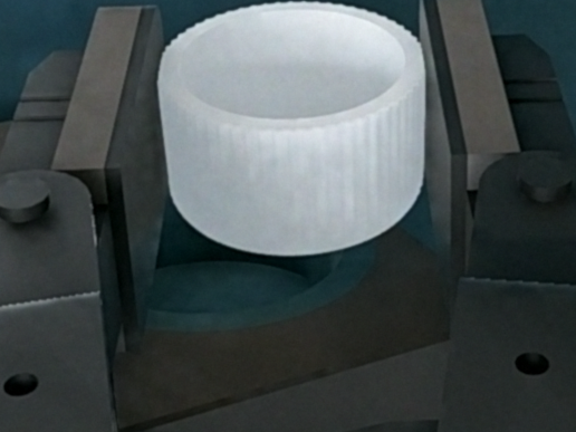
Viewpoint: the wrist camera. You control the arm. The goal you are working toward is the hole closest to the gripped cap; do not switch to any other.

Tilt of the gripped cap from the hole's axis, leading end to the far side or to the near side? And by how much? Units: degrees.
9° to the far side
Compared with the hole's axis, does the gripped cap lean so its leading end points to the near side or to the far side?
Far side
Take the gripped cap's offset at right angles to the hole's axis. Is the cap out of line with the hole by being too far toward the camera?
Yes
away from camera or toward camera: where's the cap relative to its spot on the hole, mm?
toward camera, 3 mm
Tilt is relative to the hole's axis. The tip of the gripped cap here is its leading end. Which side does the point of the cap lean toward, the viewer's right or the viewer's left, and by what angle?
The viewer's right, 2°
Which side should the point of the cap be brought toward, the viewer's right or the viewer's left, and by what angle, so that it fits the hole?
The viewer's left, 2°
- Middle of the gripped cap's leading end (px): (297, 186)
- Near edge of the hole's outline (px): (205, 313)
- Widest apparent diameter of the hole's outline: 271 px
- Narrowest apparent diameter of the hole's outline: 121 px
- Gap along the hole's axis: 9 mm
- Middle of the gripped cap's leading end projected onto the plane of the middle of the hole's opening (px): (297, 256)
